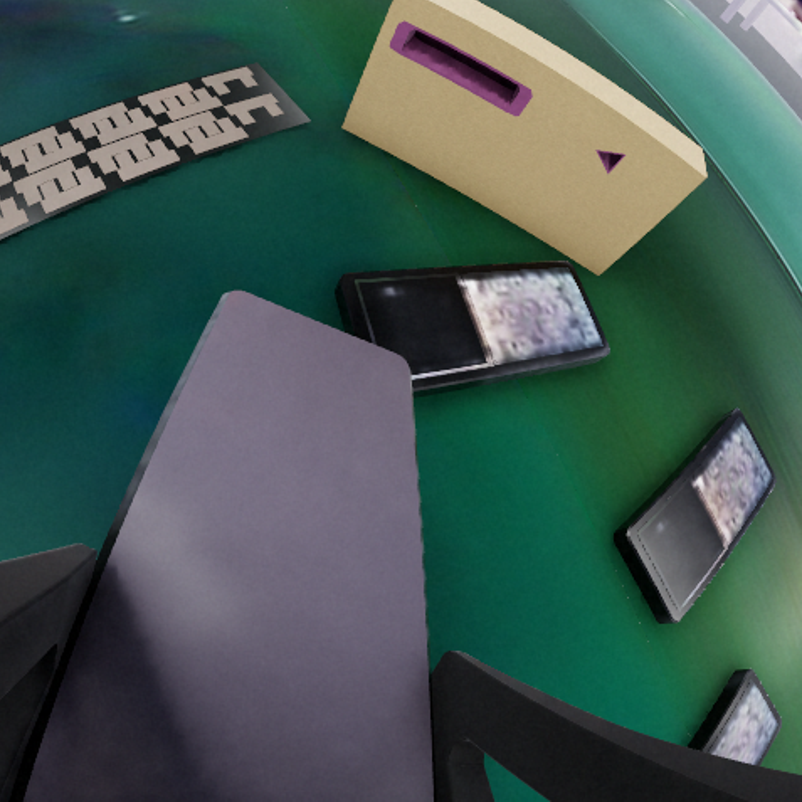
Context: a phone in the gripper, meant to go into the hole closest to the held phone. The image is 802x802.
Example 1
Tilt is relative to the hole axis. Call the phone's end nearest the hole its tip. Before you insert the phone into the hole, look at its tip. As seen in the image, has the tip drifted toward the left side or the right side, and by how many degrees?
The left side, 9 degrees
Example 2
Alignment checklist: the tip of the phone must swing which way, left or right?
right
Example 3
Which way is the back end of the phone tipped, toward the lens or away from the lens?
Toward the lens
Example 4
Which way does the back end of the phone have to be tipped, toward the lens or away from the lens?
Away from the lens
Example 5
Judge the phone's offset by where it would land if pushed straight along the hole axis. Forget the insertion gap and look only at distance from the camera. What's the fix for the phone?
Move it toward the camera.
